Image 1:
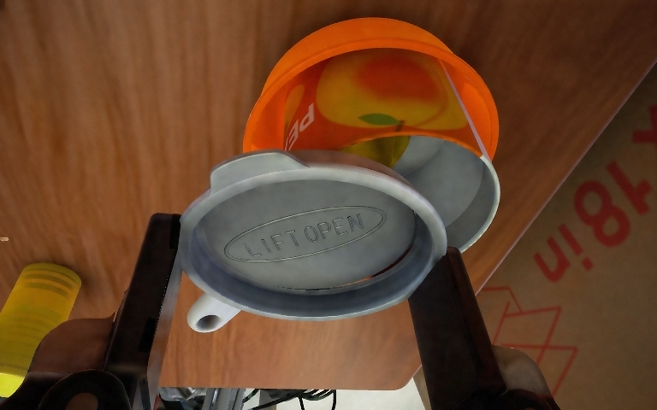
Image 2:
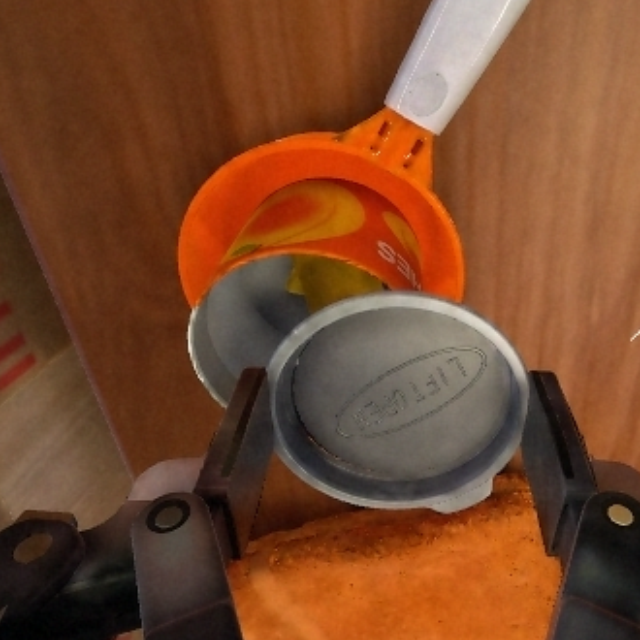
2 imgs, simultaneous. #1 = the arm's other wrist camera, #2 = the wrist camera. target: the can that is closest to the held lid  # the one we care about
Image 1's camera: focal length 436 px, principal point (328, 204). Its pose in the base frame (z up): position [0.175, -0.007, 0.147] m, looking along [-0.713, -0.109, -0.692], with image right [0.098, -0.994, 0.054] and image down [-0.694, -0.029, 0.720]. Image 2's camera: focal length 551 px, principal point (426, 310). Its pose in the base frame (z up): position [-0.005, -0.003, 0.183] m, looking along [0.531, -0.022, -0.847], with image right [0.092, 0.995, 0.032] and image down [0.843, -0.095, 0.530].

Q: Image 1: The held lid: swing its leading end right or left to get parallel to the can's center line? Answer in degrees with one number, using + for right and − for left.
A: -1.4
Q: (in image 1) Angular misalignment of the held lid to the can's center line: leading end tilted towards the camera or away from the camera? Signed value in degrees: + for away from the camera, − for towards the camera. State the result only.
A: -3.4
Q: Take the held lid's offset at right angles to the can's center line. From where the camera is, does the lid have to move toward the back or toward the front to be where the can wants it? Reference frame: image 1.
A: back
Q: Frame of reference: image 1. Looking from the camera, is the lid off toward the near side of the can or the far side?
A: Near side
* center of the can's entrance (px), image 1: (389, 217)
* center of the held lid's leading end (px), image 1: (311, 232)
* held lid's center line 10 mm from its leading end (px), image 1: (312, 265)
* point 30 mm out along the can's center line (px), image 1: (408, 307)
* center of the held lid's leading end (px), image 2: (398, 391)
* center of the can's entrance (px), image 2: (309, 355)
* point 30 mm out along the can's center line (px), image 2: (289, 435)
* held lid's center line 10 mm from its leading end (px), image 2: (398, 416)
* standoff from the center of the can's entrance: 11.5 mm
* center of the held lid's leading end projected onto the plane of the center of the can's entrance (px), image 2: (399, 364)
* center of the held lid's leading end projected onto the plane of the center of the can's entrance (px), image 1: (310, 201)
